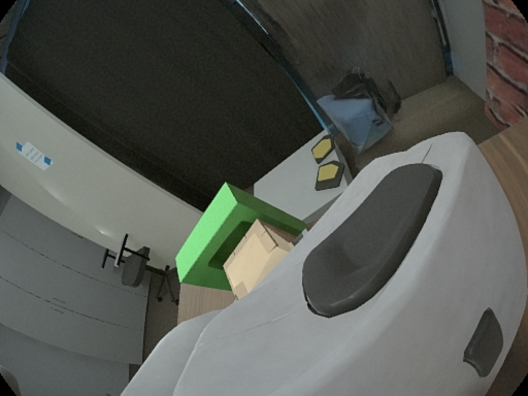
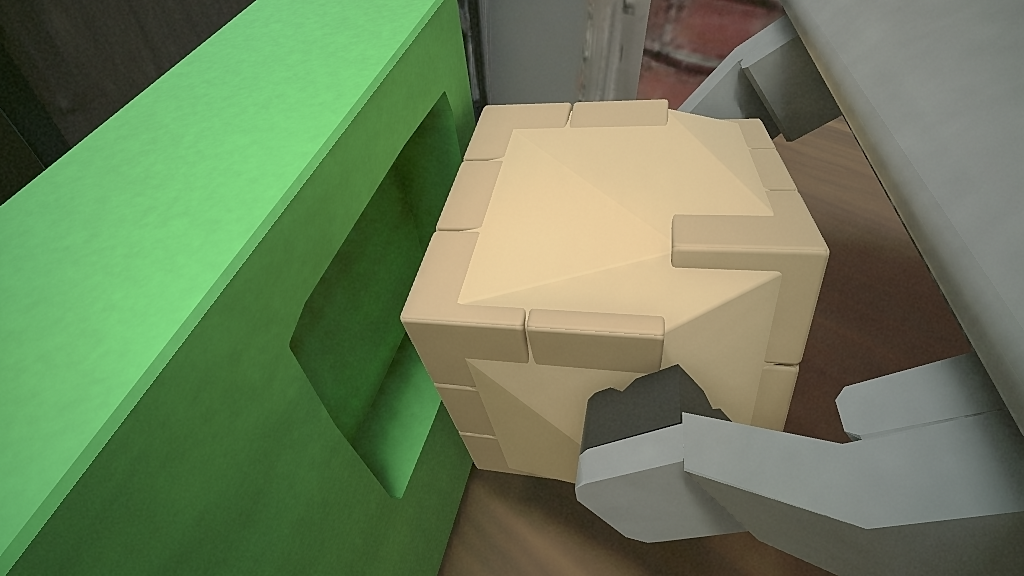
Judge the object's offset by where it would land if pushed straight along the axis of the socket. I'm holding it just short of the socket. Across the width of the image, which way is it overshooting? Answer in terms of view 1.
To the right.
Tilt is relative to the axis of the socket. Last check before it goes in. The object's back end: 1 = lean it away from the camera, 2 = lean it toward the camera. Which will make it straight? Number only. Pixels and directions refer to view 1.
1
